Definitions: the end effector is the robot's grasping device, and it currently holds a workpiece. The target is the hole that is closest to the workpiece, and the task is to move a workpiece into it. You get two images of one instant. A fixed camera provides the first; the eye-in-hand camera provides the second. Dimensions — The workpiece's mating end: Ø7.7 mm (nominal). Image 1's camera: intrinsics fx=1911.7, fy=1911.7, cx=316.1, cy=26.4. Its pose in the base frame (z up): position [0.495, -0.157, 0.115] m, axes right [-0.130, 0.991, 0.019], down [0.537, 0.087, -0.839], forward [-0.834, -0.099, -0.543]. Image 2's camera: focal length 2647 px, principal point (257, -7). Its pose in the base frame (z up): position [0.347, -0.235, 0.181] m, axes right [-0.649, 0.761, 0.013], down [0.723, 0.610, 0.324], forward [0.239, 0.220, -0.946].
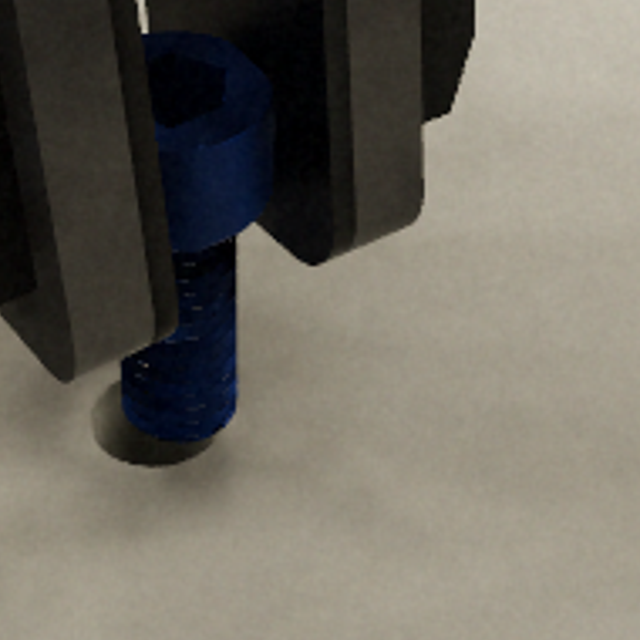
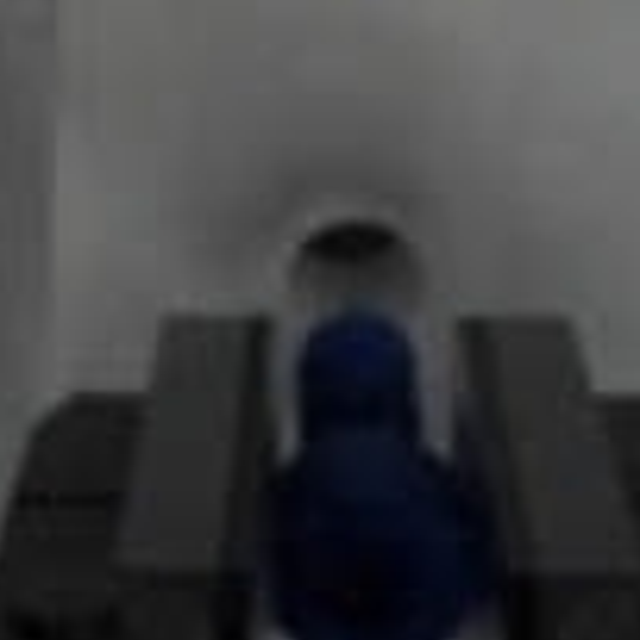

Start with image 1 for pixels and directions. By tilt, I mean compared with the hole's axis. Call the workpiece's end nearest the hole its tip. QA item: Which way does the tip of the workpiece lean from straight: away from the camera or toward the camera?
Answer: The tip leans 2° away from the camera.
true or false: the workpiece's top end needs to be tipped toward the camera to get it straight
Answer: false
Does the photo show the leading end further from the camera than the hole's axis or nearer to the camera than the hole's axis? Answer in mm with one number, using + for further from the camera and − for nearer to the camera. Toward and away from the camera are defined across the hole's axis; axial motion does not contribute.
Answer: -3
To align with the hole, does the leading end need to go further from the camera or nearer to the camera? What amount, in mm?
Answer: 3 mm further
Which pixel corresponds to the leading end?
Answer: (179, 403)
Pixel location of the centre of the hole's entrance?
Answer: (156, 415)
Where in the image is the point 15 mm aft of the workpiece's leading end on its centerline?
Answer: (175, 234)
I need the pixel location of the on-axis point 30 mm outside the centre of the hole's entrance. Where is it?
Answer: (143, 58)
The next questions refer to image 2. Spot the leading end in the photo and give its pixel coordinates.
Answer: (355, 362)
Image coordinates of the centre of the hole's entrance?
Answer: (355, 285)
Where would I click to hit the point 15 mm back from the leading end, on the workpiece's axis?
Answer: (363, 481)
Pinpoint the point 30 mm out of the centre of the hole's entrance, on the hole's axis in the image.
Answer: (380, 511)
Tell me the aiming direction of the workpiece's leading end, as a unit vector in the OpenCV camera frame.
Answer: [0.00, -0.35, 0.94]
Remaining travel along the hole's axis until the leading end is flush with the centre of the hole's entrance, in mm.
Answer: 4 mm
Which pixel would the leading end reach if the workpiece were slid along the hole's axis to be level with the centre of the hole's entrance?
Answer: (352, 334)
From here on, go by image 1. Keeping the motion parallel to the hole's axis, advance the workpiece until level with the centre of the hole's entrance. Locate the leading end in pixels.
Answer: (181, 449)
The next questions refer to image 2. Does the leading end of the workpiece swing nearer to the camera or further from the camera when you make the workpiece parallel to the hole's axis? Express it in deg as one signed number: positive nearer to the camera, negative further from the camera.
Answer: -2
